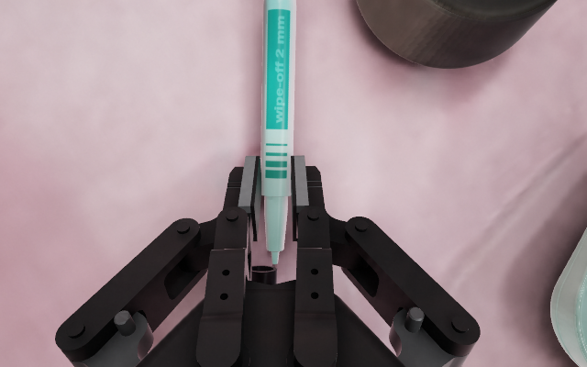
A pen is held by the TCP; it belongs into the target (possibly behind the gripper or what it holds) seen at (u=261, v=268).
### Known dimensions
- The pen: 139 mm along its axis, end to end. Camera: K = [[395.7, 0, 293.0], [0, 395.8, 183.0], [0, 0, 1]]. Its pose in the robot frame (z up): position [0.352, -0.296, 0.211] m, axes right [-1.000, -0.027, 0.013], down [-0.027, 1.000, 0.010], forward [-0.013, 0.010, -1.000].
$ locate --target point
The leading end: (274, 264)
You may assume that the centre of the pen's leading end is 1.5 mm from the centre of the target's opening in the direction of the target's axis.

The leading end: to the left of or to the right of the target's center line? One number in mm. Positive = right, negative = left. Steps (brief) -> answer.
Leading end at (274, 264), target at (261, 268)
Gap along the axis ≈ 1.5 mm
Pushed straight in, it lands at (274, 266)
Its miss has a component of 13.1 px right
Scale that way ≈ 1.93 px/mm
Offset = 13.1 / 1.93 = 6.8 mm
=> +6.8
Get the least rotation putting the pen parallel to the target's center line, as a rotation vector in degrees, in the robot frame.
[6, 0, -1]
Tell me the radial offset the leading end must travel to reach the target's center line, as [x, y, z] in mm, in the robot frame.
[6.6, 0.0, 5.0]
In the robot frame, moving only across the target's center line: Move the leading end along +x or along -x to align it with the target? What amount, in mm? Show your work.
Move right ≈ -6.8 mm, along [-1.00, 0.00, -0.04]
Move to the far side ≈ -4.7 mm, along [0.04, 0.00, -1.00]
x: -6.8 × -1.0 + -4.7 × 0.04 = 6.6 mm
=> +x, 6.6 mm
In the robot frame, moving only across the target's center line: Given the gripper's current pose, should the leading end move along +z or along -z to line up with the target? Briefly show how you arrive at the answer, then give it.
Move right ≈ -6.8 mm, along [-1.00, 0.00, -0.04]
Move to the far side ≈ -4.7 mm, along [0.04, 0.00, -1.00]
z: -6.8 × -0.04 + -4.7 × -1.0 = 5.0 mm
=> +z
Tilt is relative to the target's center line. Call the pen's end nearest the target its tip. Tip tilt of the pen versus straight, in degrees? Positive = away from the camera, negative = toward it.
+6°
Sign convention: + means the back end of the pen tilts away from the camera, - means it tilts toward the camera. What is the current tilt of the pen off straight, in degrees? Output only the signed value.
-6
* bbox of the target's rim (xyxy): [249, 266, 273, 271]
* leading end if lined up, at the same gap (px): (261, 265)
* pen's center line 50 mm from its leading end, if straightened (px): (277, 169)
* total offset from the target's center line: 8.3 mm
